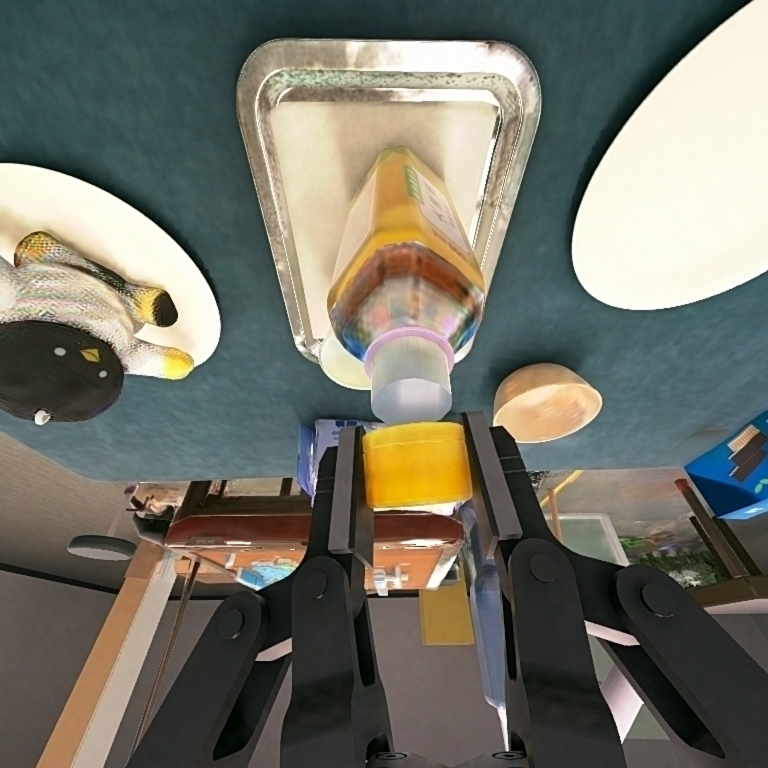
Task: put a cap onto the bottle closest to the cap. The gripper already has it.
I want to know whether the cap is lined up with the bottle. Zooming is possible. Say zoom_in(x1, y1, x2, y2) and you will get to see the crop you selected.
zoom_in(320, 350, 510, 540)
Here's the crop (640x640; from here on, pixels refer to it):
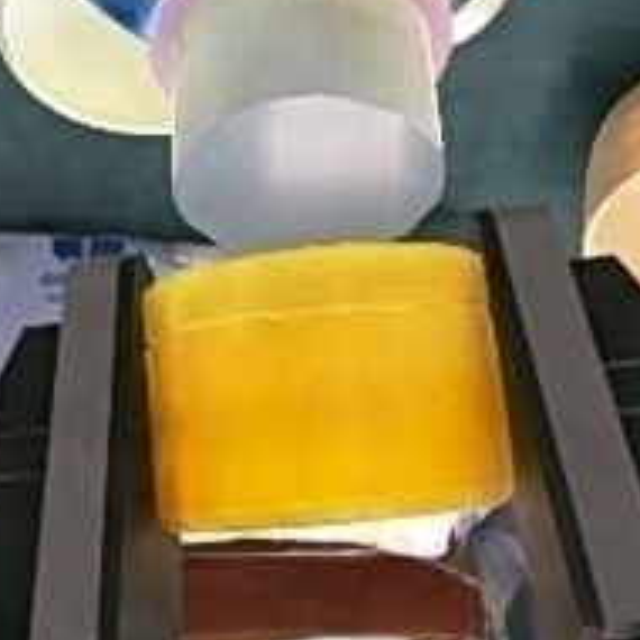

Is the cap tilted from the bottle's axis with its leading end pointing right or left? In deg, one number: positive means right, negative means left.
-2

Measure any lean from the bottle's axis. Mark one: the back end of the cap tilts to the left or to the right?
right

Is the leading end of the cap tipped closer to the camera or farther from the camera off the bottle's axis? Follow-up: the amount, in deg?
closer, 23°

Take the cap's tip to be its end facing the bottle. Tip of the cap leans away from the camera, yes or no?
No

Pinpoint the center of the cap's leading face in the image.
(311, 280)

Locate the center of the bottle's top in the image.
(307, 187)

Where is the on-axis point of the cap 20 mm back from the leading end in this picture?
(338, 503)

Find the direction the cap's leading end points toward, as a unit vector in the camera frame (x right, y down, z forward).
[-0.09, -0.94, 0.33]

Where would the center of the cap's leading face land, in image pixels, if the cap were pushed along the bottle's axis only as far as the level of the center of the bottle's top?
(305, 200)

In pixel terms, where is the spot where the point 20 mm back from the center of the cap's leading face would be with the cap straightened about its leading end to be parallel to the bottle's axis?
(327, 487)
